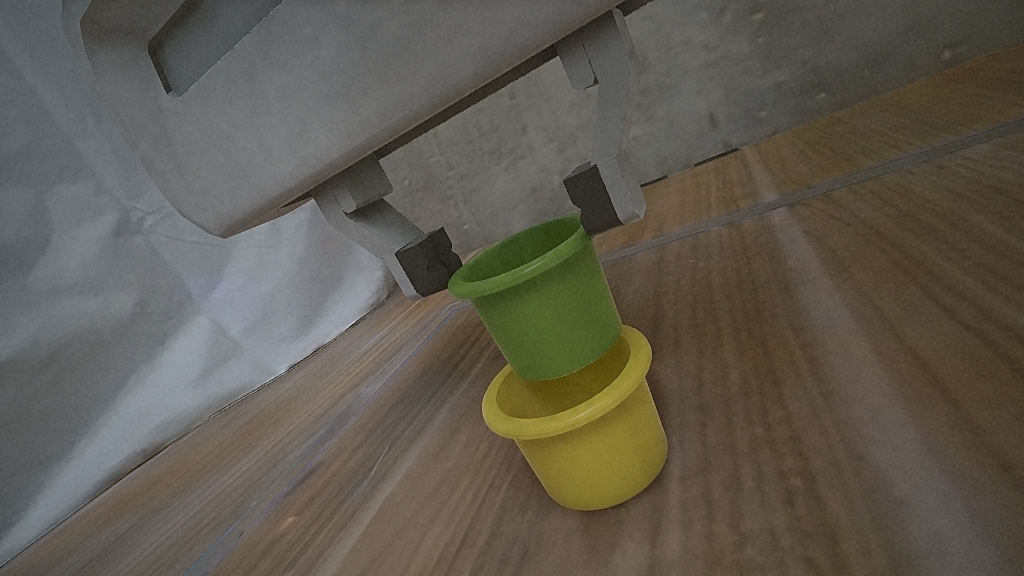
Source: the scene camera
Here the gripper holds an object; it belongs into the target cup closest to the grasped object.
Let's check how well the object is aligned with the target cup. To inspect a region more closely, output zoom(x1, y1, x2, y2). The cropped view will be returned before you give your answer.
zoom(420, 220, 680, 480)
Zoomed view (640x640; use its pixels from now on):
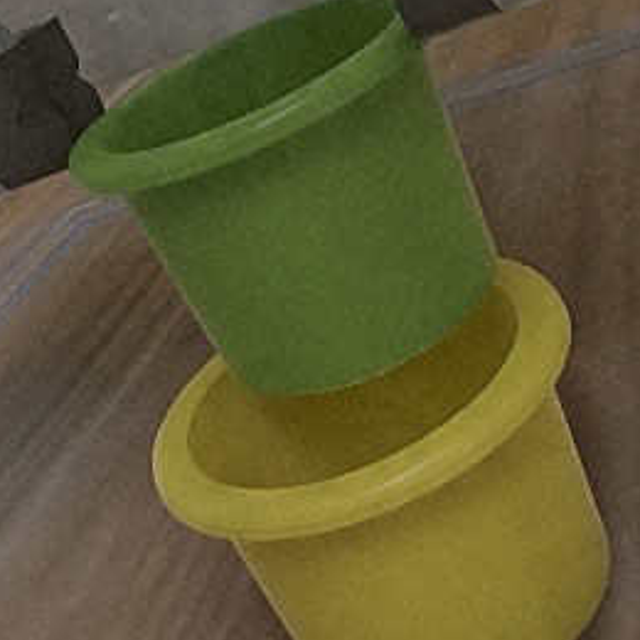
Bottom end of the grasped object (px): (359, 306)
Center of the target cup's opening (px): (345, 367)
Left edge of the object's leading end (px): (228, 368)
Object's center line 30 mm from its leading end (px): (266, 112)
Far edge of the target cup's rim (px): (317, 302)
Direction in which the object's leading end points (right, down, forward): [0.43, 0.86, 0.29]
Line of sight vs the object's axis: 64°
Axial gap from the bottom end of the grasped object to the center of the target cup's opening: 1.2 mm
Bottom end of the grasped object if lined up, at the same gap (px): (341, 359)
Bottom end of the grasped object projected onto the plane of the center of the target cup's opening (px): (363, 313)

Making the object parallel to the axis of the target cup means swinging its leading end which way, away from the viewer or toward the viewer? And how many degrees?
Toward, 1°

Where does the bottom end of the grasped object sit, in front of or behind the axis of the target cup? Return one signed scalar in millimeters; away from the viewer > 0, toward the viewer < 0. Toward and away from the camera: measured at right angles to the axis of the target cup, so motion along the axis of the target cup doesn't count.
12.1

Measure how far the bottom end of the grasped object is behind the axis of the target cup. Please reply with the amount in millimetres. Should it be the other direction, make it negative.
12.1

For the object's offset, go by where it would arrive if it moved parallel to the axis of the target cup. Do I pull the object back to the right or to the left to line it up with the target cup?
left

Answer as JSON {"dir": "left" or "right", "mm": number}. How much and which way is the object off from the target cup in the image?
{"dir": "right", "mm": 5.0}
